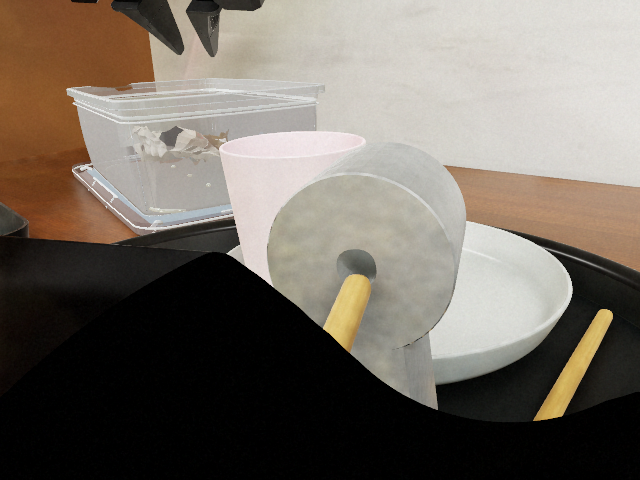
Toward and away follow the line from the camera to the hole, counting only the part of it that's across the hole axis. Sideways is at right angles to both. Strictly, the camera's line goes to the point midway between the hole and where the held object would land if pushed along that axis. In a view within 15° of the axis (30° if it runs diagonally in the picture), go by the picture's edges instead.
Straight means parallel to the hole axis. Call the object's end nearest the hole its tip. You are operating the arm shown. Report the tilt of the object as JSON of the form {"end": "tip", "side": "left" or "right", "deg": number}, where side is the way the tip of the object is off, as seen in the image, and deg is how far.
{"end": "tip", "side": "left", "deg": 4.9}

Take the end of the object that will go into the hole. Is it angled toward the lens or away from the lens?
Toward the lens

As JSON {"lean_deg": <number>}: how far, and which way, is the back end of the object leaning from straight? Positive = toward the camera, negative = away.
{"lean_deg": -8.8}

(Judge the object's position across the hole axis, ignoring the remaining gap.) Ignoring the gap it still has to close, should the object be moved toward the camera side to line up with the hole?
Yes

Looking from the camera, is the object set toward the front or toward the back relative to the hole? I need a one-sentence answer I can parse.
It is set toward the back.

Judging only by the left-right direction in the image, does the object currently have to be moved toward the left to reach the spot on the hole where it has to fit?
Yes

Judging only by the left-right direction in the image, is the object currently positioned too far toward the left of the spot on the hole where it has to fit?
No

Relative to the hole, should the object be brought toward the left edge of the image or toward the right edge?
It should be brought toward the left edge.
